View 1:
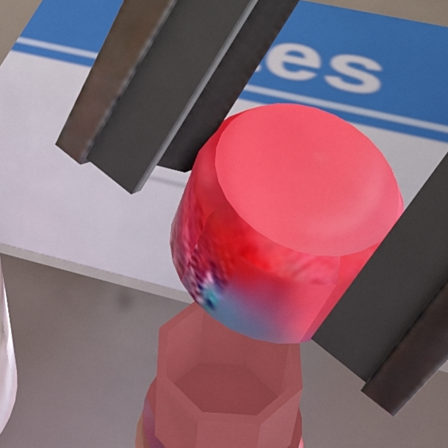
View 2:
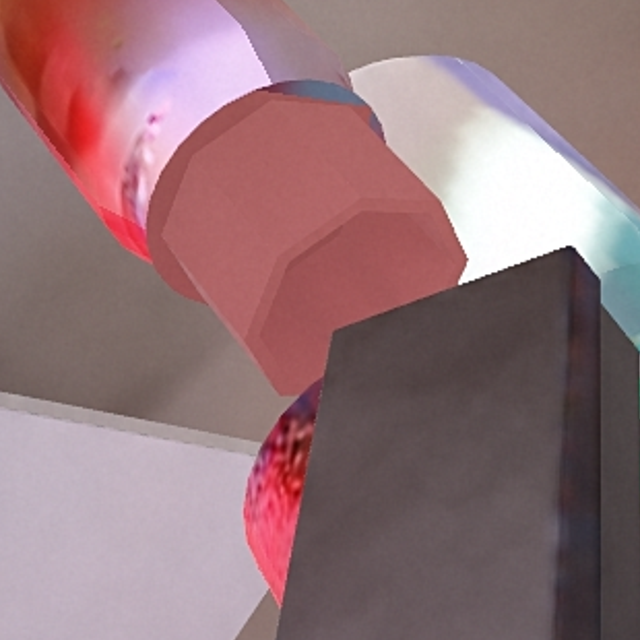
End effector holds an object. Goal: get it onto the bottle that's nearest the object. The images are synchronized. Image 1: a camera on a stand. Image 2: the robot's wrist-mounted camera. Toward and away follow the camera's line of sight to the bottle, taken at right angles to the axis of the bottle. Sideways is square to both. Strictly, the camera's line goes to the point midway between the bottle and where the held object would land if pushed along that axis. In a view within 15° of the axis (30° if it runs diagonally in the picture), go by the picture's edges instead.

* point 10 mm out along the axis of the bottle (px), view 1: (233, 319)
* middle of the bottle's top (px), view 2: (360, 299)
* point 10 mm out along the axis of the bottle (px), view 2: (415, 362)
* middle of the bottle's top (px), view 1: (229, 357)
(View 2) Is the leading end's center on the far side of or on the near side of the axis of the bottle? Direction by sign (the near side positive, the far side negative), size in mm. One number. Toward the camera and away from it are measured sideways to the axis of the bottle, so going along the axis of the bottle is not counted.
-0.3
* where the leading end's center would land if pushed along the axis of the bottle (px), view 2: (301, 350)
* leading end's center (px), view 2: (403, 474)
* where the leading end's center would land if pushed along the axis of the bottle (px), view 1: (255, 327)
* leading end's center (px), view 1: (266, 254)
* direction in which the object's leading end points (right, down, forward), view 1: [-0.16, 0.66, 0.74]
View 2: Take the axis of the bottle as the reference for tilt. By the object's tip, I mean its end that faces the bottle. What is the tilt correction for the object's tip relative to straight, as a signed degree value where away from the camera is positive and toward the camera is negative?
-11.3°
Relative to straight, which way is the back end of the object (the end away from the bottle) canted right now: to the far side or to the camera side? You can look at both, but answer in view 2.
Camera side
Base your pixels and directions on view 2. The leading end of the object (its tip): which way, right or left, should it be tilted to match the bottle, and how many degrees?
Left, 3.1°
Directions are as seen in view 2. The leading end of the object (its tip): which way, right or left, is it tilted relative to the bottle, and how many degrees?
Right, 3.1°
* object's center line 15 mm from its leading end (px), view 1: (297, 194)
